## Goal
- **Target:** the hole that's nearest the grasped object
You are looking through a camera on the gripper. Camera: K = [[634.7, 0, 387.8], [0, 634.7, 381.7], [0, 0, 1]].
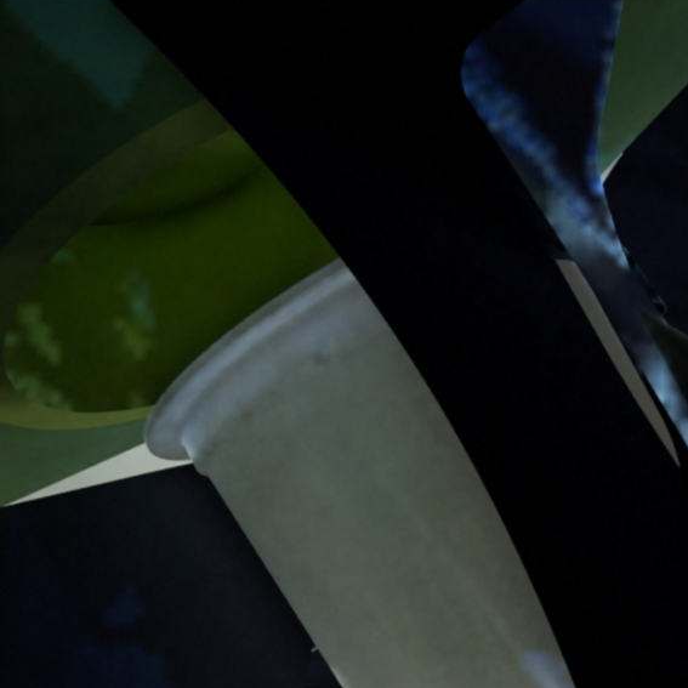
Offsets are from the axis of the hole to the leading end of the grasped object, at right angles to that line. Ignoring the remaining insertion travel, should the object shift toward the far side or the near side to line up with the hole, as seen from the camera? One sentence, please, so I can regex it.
It should shift toward the near side.
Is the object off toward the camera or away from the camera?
away from the camera
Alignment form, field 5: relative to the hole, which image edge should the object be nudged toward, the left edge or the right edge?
Left edge
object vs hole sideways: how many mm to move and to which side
4.9 mm, left
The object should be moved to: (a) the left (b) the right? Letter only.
a
